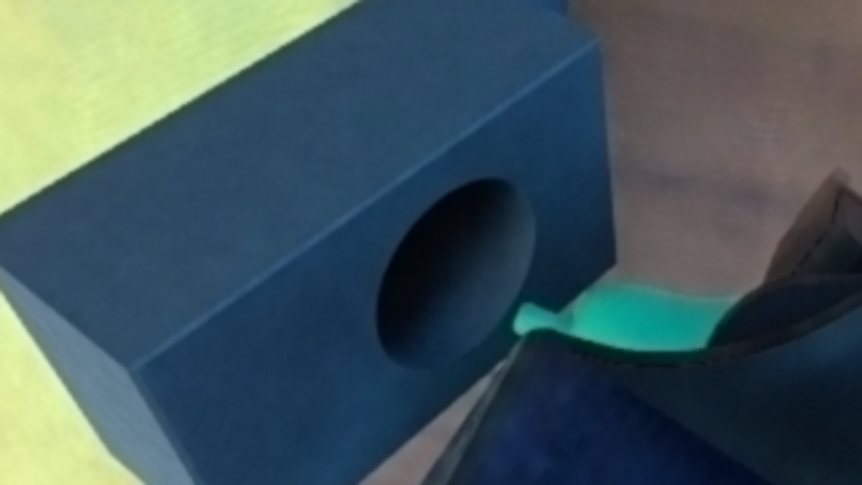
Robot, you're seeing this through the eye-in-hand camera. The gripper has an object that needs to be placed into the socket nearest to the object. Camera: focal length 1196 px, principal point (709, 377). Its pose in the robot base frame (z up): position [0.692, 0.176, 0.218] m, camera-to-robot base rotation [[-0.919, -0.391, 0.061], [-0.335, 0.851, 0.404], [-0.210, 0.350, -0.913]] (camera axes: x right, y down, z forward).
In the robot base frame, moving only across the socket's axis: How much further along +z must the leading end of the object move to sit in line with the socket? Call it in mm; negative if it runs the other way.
+9

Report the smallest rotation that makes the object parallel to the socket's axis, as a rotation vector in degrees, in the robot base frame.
[2, 36, 7]

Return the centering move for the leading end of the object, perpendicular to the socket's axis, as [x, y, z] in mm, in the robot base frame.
[3.5, -5.6, 9.2]

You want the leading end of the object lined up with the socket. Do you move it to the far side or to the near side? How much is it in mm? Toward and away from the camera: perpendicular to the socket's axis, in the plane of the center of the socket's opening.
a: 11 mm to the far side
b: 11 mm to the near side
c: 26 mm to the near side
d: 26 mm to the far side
b

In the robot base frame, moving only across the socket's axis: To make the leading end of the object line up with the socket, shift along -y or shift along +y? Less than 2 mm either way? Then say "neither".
-y

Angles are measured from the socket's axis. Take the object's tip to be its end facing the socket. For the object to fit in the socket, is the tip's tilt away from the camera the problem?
No

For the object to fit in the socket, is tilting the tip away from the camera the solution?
Yes

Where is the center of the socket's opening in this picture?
(460, 276)

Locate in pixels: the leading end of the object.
(517, 315)

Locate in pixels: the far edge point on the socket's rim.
(508, 308)

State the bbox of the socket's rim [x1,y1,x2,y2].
[375, 178, 535, 370]

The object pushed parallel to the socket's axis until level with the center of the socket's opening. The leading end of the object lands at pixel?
(500, 304)
